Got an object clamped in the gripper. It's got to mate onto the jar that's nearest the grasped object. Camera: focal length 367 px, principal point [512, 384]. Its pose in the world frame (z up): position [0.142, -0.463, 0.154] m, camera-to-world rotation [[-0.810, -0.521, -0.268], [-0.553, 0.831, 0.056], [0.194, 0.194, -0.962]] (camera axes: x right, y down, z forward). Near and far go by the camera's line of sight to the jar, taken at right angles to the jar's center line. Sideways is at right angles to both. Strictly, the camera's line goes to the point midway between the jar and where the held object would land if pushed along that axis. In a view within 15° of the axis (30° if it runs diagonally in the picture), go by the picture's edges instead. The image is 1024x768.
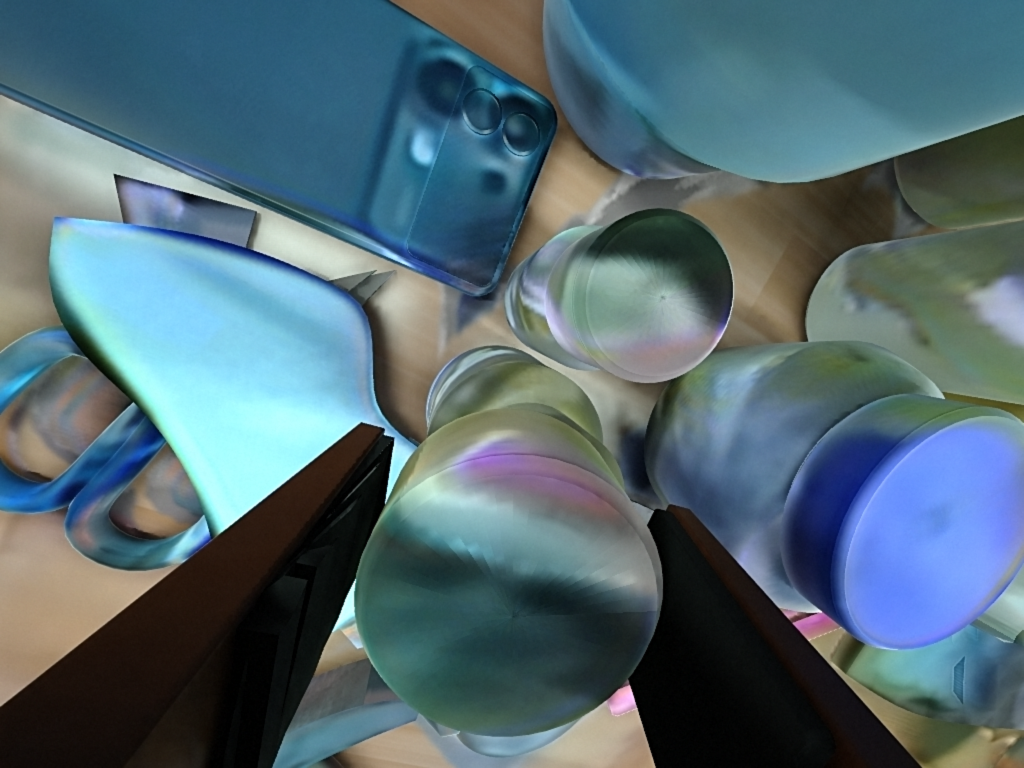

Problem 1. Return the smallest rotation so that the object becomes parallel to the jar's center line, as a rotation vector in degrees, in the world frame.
[5, -6, 0]
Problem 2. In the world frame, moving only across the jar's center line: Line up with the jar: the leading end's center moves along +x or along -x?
-x
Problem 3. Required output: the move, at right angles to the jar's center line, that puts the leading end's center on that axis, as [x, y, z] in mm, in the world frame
[-9.9, -5.5, 0.0]
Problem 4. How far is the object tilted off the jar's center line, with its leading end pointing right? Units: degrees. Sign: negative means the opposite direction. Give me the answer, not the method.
8
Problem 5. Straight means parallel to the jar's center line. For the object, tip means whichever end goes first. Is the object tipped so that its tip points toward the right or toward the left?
Its tip points toward the right.
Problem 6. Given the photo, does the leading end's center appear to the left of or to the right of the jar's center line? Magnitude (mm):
Left, 10 mm
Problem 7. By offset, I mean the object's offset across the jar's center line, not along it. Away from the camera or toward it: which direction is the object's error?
Toward the camera.
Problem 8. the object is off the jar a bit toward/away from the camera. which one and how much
toward, 5 mm
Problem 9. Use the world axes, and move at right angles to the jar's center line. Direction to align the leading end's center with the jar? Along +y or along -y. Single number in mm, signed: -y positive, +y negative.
6
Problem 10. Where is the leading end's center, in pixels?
[505, 524]
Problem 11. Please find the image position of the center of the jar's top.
[548, 504]
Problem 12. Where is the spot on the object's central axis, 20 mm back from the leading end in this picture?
[509, 601]
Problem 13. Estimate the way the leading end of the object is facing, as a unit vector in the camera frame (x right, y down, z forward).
[-0.05, -0.21, 0.98]
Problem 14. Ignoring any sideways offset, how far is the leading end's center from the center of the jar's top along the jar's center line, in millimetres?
7 mm
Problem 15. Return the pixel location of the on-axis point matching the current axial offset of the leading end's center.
[558, 522]
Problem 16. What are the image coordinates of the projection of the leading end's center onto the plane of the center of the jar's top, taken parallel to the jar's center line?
[499, 505]
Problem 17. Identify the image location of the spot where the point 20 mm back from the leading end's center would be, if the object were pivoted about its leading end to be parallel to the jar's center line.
[528, 598]
